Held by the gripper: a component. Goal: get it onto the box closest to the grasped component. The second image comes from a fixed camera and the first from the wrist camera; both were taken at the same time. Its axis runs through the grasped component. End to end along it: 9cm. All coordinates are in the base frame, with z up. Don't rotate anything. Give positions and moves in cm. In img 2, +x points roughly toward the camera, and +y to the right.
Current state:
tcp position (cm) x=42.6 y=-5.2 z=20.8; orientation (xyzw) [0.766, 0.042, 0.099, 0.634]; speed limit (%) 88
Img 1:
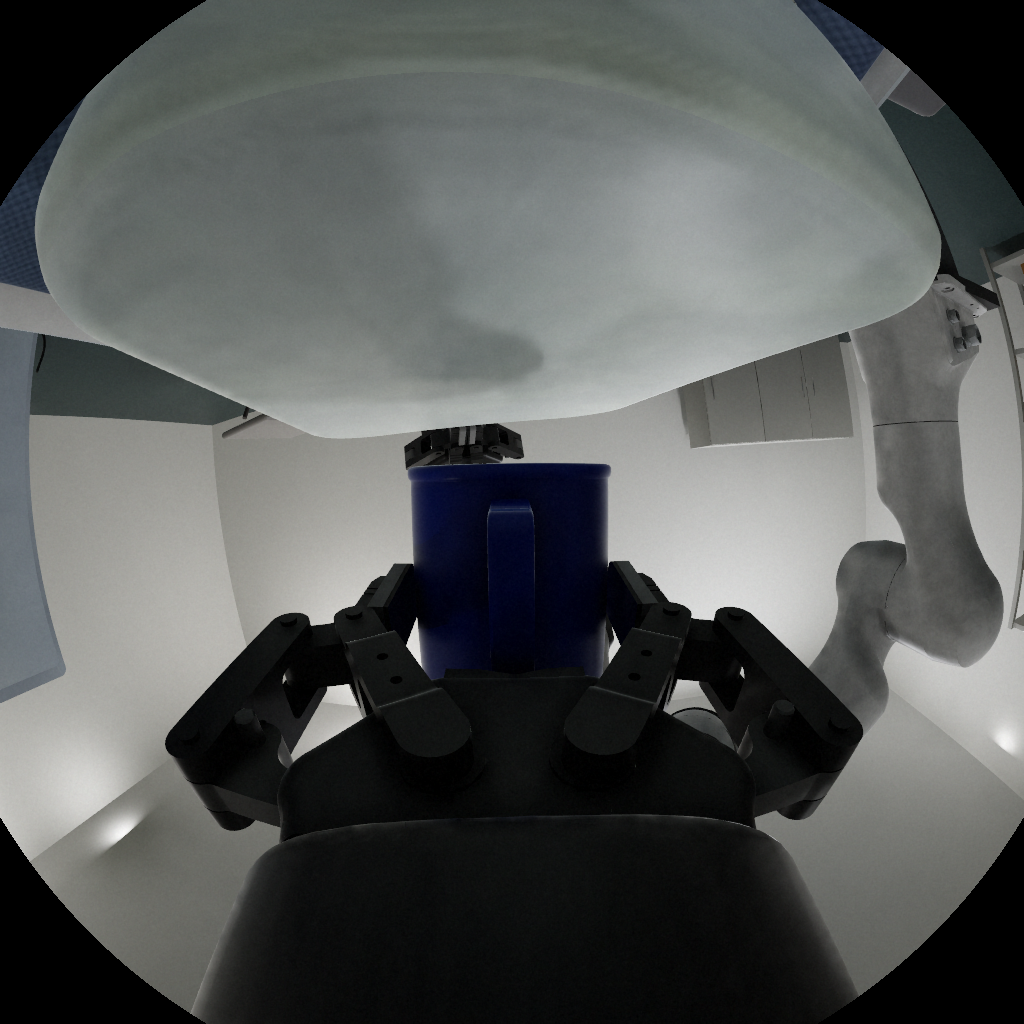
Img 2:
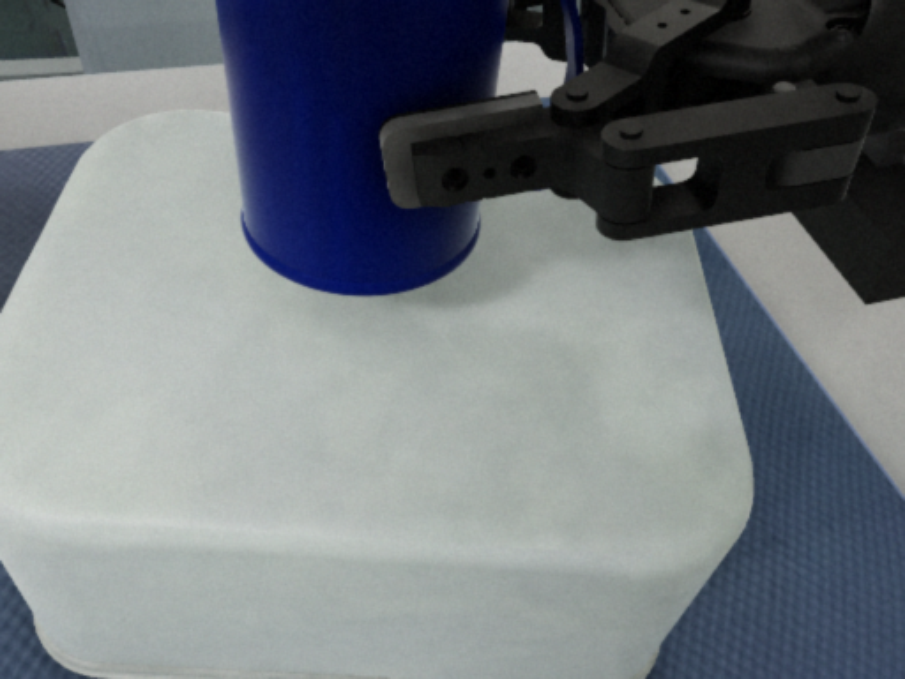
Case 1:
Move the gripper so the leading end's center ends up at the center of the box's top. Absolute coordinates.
x=42.6 y=-4.4 z=17.9

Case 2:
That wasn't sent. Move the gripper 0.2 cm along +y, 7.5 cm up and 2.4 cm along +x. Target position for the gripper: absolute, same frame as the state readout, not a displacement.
x=45.0 y=-5.0 z=28.3
